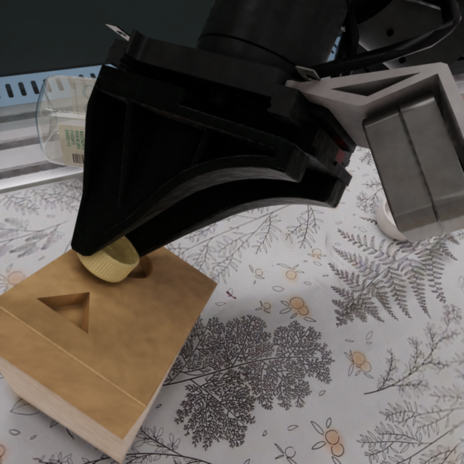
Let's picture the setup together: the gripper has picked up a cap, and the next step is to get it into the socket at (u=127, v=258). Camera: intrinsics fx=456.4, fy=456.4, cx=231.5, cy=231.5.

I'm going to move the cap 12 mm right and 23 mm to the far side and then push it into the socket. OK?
Not yet. Swing the cap's back end 11° left and 5° to the near side, pivoting on its leading end. Then make that move, and guide it straight in.
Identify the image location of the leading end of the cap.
[100, 262]
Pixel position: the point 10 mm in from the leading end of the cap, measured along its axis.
[111, 249]
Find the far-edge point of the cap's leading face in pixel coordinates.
[106, 250]
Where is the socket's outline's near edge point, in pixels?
[120, 273]
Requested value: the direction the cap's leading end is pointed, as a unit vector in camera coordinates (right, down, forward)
[-0.67, 0.69, 0.26]
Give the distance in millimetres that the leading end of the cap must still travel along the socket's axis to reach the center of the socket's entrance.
5 mm
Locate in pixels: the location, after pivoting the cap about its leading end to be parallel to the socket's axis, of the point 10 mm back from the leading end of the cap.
[108, 247]
